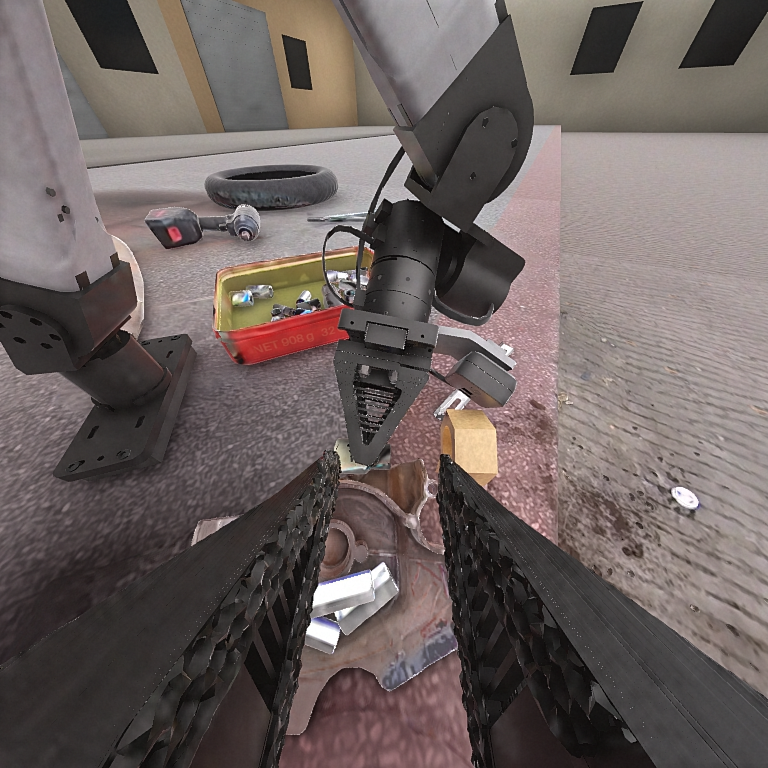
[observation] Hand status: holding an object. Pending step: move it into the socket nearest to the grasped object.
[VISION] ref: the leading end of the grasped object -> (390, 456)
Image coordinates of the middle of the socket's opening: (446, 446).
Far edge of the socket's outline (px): (442, 446)
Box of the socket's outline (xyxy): [442, 425, 451, 467]
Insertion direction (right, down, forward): [1.00, 0.02, -0.03]
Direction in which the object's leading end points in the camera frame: [1.00, 0.01, -0.03]
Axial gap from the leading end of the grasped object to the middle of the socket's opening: 43.5 mm
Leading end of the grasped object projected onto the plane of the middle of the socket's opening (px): (446, 458)
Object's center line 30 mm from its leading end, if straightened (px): (352, 455)
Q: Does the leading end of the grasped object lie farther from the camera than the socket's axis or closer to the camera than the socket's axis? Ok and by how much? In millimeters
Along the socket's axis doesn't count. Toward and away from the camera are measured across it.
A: Hard to tell from this view: somewhere between 1.0 mm closer and 14.0 mm farther. A closer look or another angle would help.
